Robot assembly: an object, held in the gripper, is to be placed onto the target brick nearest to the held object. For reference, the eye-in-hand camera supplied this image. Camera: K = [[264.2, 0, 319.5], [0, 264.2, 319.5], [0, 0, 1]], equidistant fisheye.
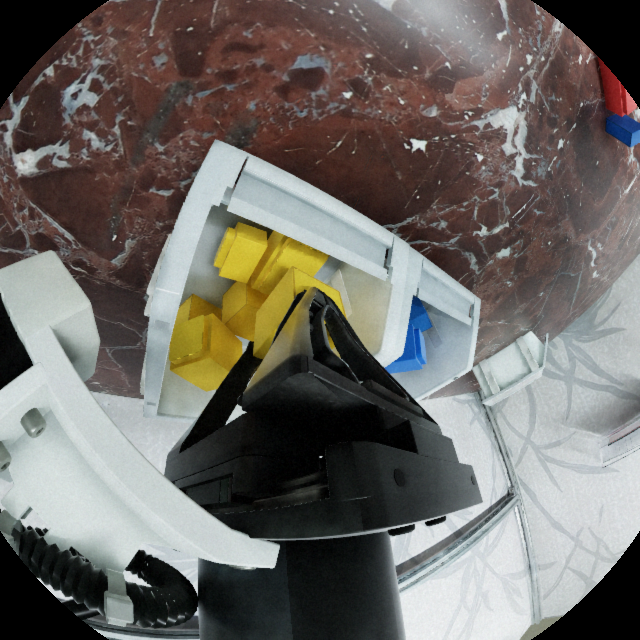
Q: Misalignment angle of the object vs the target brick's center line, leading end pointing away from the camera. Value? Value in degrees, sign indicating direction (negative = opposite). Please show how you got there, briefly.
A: If it were straight, the object would be seen about 49° from end-on
It's seen about 40° from end-on
Its rear end leans 49 - 40 = 9° towards the camera, so its leading end points away from the camera
Answer: 9

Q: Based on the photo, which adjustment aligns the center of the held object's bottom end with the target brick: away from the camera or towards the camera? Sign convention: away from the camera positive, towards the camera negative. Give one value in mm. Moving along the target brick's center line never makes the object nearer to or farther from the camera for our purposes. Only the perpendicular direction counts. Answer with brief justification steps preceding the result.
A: Leading end at (296, 302), target brick at (292, 274)
Gap along the axis ≈ 17.1 mm
Pushed straight on, it lands at (293, 281)
Its miss has a component of 6.8 px away from the camera
Scale that way ≈ 1.2 px/mm
Offset = 6.8 / 1.2 = 5.7 mm
Answer: -5.7

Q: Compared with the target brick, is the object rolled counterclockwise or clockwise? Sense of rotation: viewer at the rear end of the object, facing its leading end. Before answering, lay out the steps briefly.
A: Across its leading end, its midline runs from (272, 290) to (319, 313)
Matched to the target brick, that would run from (271, 292) to (320, 311)
So it's rolled about 4° clockwise
Answer: clockwise
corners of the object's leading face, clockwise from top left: (291, 265), (339, 291), (301, 332), (256, 312)
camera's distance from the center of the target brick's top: 15.7 cm
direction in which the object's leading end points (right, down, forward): [-0.11, -0.70, 0.71]
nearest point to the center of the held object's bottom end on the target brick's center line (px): (295, 295)
